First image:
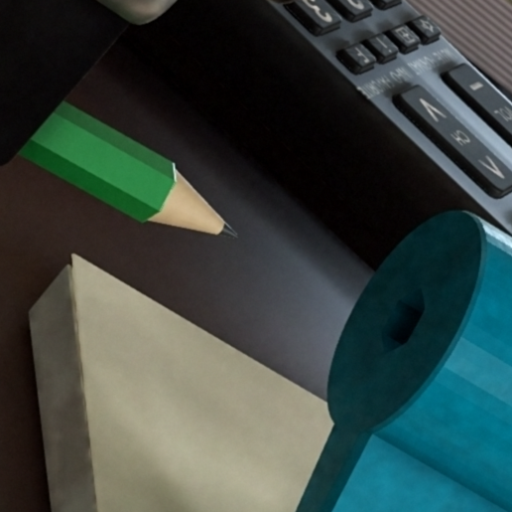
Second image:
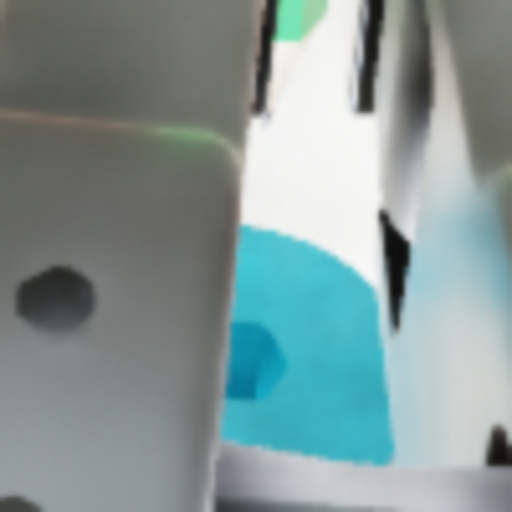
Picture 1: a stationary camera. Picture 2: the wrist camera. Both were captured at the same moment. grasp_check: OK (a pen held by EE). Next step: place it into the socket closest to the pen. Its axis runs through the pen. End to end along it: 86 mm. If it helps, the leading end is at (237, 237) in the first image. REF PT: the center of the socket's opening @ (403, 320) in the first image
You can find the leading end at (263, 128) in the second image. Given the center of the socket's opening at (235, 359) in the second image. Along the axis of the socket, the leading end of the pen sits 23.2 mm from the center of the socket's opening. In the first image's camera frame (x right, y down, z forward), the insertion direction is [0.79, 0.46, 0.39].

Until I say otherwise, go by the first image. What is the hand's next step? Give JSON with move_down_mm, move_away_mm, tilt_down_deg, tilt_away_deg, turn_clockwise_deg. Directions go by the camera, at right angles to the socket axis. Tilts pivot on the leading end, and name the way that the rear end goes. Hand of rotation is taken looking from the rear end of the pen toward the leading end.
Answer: {"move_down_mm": -1.4, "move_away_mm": -0.9, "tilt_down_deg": -1, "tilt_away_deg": 0, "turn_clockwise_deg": 0}
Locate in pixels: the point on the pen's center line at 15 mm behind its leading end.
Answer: (131, 178)
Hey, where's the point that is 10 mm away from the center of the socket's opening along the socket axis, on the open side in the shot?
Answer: (336, 281)
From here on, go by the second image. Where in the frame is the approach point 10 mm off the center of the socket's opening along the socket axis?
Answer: (245, 269)
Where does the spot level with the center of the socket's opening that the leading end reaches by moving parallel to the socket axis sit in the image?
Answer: (239, 343)
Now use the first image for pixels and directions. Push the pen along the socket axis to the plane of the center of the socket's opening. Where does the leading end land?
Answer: (394, 329)
